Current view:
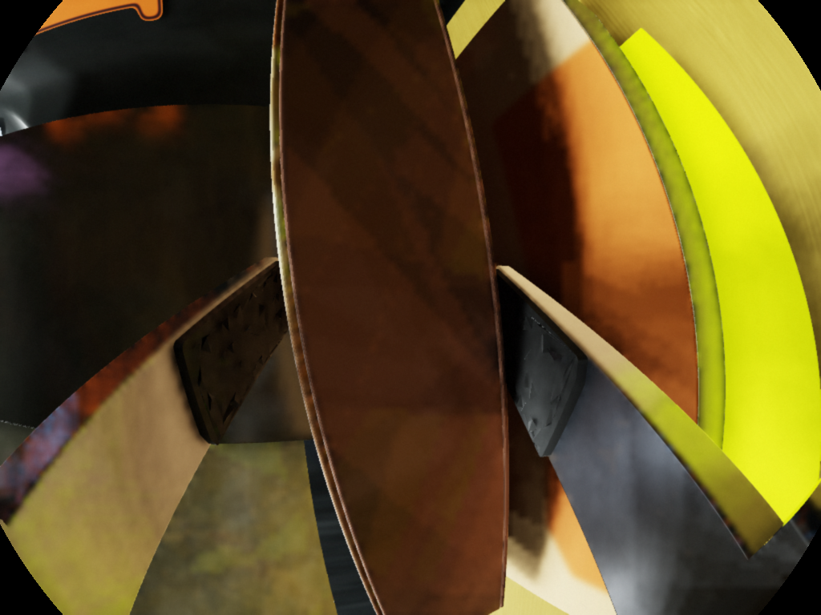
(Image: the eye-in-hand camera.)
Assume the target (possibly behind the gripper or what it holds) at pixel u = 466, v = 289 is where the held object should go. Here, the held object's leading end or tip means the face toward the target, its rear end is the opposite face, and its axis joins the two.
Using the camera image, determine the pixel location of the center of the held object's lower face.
[371, 232]

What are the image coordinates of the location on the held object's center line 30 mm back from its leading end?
[303, 240]

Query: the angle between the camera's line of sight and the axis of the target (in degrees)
55°

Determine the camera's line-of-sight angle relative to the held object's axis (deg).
74°

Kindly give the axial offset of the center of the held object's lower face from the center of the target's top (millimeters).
32 mm

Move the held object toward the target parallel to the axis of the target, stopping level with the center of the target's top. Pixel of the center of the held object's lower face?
[435, 239]

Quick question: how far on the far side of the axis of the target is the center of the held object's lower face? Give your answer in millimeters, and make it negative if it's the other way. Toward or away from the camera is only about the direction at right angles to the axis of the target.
29

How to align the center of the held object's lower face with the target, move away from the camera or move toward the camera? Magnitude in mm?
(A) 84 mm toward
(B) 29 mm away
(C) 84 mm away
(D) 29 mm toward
D

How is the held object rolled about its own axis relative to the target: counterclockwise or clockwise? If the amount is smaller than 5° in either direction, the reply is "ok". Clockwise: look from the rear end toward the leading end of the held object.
clockwise

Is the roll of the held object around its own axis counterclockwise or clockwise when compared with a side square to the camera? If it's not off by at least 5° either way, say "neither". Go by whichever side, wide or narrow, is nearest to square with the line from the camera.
counterclockwise

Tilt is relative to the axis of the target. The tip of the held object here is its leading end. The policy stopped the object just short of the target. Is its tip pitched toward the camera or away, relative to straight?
Its tip is pitched toward the camera.

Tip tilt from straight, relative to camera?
2° toward the camera.

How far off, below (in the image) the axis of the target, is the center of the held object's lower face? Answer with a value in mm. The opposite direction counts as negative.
-21

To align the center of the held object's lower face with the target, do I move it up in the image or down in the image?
down
